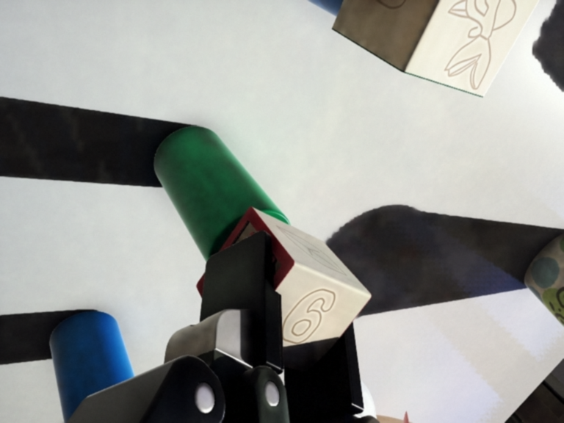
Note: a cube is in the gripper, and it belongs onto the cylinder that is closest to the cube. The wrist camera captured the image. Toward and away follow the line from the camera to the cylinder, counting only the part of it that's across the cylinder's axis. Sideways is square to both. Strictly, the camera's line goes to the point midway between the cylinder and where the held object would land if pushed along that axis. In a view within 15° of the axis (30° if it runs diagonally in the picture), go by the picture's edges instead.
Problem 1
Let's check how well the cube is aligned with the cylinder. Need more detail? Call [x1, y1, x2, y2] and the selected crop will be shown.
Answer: [160, 170, 380, 390]
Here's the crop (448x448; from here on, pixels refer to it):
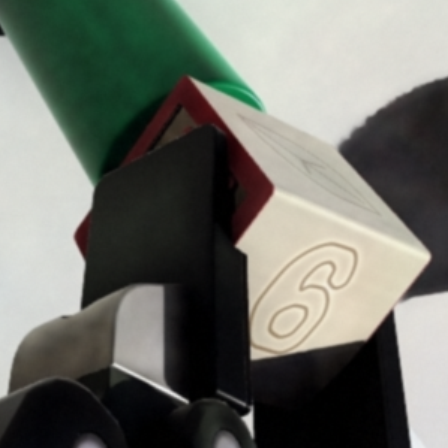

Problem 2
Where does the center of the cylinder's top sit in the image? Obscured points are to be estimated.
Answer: [187, 159]

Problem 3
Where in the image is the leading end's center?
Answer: [205, 186]

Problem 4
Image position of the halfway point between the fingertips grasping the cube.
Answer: [244, 213]

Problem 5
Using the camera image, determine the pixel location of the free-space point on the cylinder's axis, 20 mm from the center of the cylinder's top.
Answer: [244, 245]

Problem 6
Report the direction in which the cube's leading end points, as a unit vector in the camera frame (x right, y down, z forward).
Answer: [-0.40, -0.47, 0.78]

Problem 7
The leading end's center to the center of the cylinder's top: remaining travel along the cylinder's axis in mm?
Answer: 6.2 mm

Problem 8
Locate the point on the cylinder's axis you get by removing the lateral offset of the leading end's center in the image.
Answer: [204, 184]

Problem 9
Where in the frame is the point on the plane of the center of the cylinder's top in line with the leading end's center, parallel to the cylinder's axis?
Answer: [189, 161]

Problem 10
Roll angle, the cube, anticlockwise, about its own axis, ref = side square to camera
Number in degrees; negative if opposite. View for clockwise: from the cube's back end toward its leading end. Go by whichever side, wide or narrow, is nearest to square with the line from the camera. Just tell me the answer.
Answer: +27

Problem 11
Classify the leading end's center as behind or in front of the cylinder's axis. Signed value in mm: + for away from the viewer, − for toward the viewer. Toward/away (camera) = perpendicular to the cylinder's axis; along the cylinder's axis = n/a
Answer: +0.5

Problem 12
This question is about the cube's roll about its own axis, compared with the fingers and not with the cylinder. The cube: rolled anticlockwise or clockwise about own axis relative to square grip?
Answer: Anticlockwise

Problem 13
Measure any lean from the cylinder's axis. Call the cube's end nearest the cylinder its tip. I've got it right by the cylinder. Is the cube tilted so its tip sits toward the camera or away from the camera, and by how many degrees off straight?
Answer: Tip away from the camera, 7°

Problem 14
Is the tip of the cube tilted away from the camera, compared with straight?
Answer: Yes
